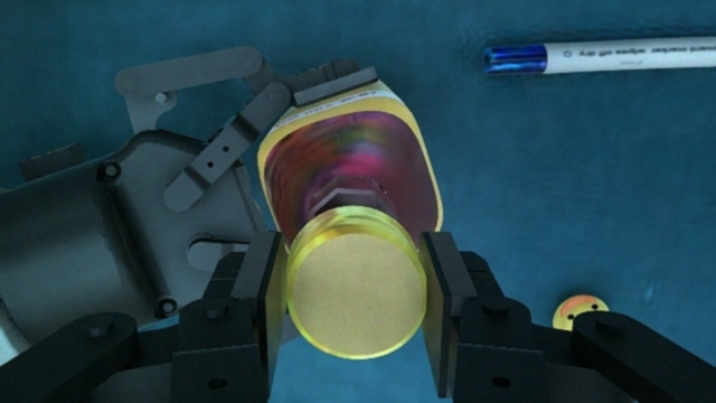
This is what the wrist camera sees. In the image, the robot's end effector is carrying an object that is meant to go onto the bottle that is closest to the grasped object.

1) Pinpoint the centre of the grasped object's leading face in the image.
[353, 269]

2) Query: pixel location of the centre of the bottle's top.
[351, 233]

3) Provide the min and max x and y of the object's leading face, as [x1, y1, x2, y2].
[287, 205, 419, 331]

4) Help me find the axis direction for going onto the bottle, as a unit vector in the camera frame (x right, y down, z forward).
[-0.02, -0.23, 0.97]

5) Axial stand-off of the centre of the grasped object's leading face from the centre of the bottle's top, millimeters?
25 mm

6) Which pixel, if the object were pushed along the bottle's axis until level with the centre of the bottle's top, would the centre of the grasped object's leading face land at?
[352, 241]

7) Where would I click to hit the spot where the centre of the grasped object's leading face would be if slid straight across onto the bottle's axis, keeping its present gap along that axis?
[352, 260]

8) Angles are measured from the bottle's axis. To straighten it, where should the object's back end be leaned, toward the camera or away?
It should be leaned away from the camera.

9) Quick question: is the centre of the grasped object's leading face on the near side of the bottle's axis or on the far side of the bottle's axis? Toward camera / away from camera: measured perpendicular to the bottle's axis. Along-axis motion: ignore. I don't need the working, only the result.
Far side

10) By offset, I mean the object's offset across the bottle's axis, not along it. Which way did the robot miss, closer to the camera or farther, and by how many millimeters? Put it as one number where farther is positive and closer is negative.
+2 mm

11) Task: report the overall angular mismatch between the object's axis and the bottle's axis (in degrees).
5
